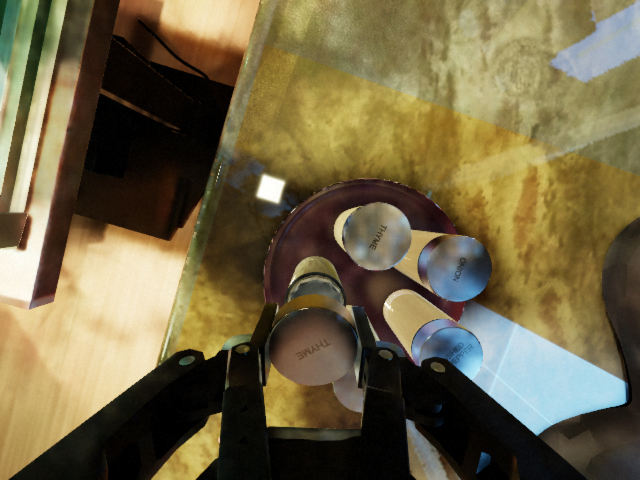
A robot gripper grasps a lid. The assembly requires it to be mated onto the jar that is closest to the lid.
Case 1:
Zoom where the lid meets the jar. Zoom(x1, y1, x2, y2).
zoom(250, 230, 420, 400)
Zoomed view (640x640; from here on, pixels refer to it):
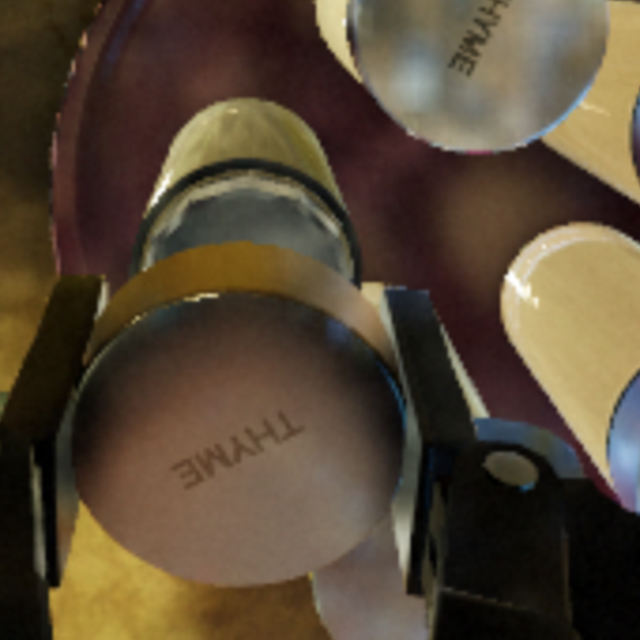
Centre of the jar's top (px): x=246, y=294
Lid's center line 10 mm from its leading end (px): x=237, y=431
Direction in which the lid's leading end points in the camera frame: [0.01, -0.24, 0.97]
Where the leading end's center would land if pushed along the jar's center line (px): x=241, y=294
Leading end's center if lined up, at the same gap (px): x=247, y=385

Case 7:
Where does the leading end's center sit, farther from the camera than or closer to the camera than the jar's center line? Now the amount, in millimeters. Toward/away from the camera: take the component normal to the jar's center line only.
Closer, 0.1 mm

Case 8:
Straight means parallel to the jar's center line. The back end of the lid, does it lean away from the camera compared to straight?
Yes
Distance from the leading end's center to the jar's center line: 1.0 mm
